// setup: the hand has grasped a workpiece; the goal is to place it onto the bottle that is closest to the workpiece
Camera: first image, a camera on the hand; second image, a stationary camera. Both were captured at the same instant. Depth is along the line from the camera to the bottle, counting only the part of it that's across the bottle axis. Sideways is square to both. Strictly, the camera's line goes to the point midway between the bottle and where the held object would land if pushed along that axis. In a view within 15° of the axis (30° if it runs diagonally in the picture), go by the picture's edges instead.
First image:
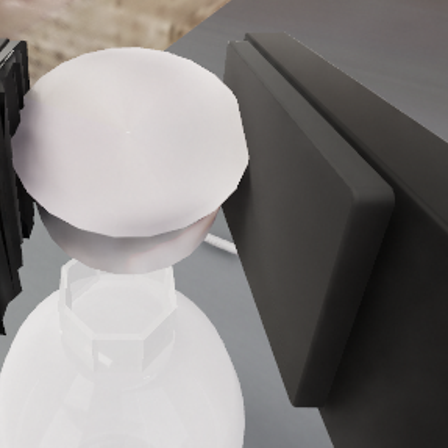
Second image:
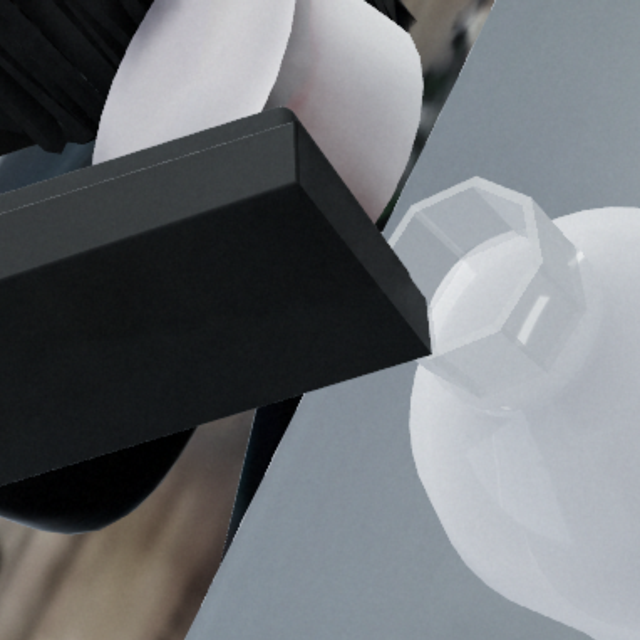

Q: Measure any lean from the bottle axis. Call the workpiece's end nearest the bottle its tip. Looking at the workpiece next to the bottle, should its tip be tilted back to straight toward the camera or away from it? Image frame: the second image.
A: Its tip should be tilted back away from the camera.

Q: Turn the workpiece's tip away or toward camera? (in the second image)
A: away

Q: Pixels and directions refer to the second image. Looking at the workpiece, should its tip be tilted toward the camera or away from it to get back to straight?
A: away

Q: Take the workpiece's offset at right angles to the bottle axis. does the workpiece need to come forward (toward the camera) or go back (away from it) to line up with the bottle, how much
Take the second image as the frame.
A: back, 1.7 mm

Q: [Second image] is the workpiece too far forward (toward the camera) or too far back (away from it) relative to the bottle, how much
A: too far forward, 1.7 mm

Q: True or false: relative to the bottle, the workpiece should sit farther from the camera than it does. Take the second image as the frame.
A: True

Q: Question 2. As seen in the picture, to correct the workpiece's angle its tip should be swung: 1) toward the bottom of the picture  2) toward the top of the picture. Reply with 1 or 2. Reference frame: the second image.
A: 1

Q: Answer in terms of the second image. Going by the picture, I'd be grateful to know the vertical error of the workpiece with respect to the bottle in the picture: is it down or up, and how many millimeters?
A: Down, 0.7 mm
